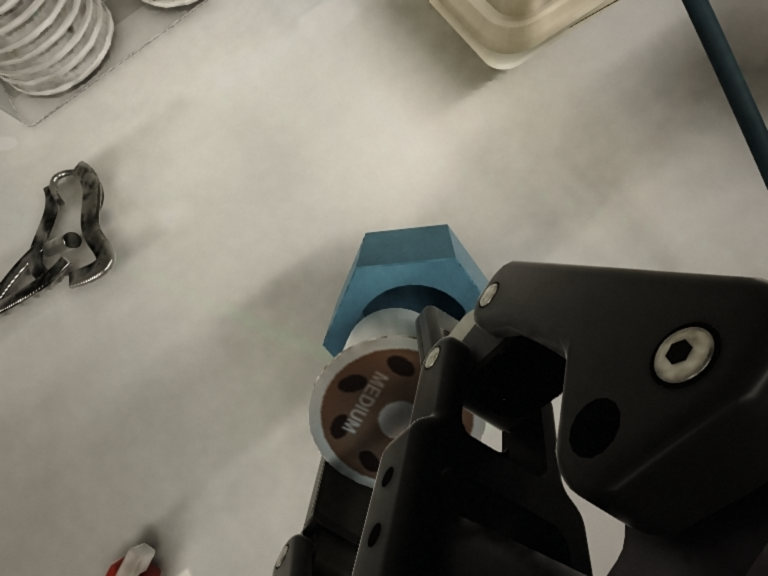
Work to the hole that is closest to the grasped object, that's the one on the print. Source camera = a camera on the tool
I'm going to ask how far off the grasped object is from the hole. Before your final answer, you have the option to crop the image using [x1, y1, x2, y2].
[200, 240, 480, 520]
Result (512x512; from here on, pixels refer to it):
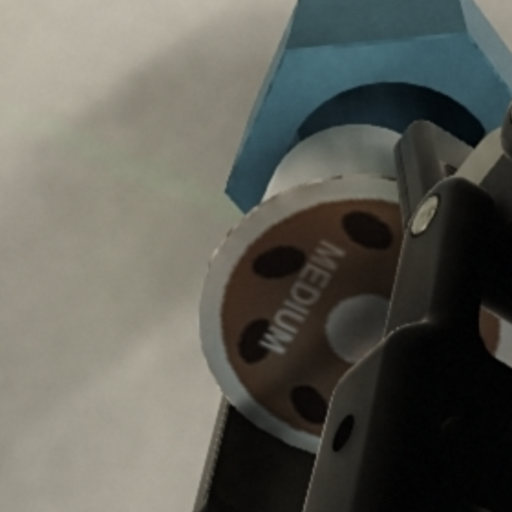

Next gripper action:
Swing the grasped object's back end 2.3 degrees left and 7.0 degrees to the far side, pivoting on its leading end. Move the grasped object 6.9 mm right and 4.1 mm to the near side. Then push it straight in.

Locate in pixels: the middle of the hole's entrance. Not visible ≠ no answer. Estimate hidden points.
(391, 179)

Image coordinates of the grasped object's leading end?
(357, 205)

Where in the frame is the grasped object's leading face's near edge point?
(358, 121)

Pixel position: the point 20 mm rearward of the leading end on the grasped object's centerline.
(358, 252)

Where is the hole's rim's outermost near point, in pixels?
(394, 81)

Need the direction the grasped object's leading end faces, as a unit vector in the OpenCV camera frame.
[0.01, -0.30, 0.95]

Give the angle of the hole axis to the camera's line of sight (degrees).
30.5

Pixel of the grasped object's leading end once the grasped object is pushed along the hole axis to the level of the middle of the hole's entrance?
(357, 195)

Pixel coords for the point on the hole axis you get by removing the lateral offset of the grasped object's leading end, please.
(391, 189)

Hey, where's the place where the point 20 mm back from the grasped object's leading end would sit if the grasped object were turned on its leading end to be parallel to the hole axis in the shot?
(353, 263)
